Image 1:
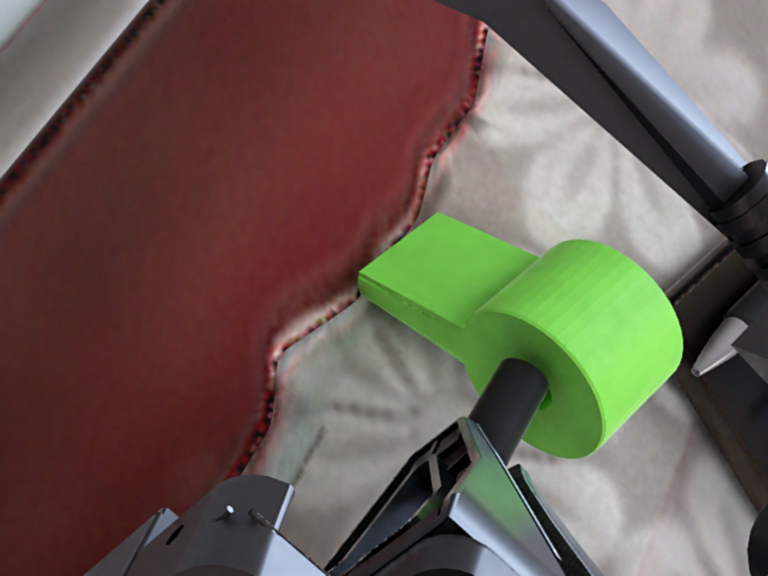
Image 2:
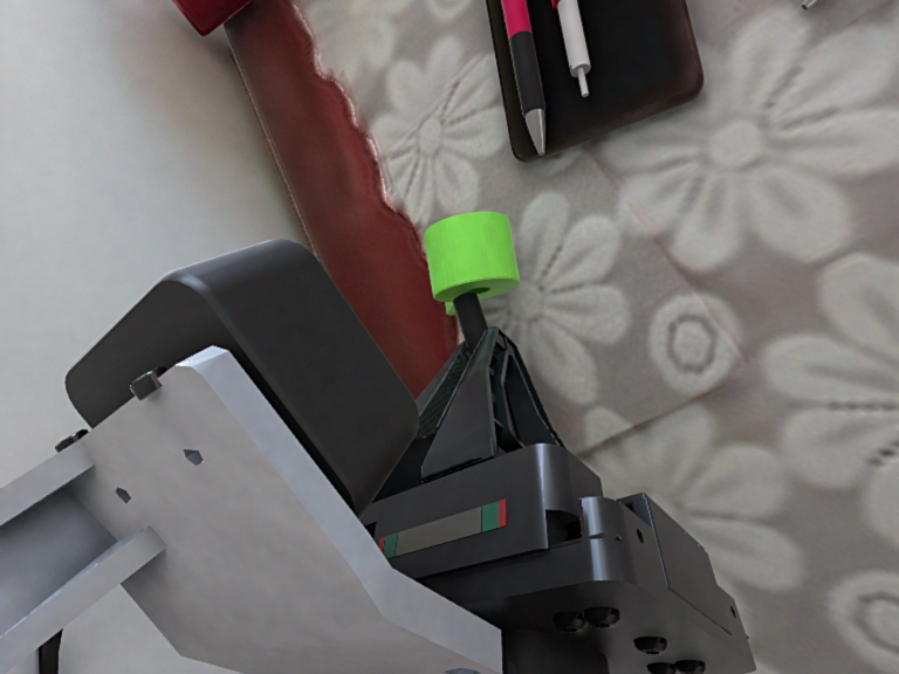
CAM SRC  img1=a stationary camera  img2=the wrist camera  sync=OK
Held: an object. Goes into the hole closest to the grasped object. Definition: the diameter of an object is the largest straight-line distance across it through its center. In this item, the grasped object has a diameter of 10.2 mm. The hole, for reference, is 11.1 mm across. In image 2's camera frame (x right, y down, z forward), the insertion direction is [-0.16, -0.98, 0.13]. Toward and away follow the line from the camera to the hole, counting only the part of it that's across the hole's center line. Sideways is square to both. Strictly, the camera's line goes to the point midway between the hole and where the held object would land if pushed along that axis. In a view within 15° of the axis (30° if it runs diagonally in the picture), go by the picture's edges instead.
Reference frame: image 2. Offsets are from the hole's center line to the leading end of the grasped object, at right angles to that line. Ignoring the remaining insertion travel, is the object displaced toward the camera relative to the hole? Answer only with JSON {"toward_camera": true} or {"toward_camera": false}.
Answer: {"toward_camera": true}

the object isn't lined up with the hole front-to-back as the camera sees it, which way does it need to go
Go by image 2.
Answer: back, away from the camera

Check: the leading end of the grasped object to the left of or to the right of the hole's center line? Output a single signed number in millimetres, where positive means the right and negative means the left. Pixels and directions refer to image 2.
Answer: -5.1

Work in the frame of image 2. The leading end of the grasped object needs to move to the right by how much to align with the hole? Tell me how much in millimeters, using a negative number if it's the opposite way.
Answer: 5.1

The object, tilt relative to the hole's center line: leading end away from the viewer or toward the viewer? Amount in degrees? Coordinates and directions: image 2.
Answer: away, 13°

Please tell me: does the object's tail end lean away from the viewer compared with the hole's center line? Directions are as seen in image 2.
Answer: no

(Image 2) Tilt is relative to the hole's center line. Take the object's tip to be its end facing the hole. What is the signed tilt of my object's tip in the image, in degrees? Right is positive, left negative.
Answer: -8°

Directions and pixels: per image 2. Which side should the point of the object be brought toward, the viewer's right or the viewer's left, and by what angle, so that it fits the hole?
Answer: The viewer's right, 8°
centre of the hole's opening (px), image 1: x=528, y=386
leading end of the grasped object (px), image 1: x=523, y=377
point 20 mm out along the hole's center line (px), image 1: x=459, y=450
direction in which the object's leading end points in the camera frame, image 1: [0.47, -0.68, 0.56]
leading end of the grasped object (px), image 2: x=464, y=299
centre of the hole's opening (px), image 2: x=476, y=291
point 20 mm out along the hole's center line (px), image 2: x=485, y=340
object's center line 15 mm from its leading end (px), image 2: x=476, y=333
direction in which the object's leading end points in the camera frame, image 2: [-0.28, -0.89, 0.35]
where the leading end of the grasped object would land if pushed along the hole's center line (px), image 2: x=463, y=292
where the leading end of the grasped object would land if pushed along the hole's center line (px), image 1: x=532, y=368
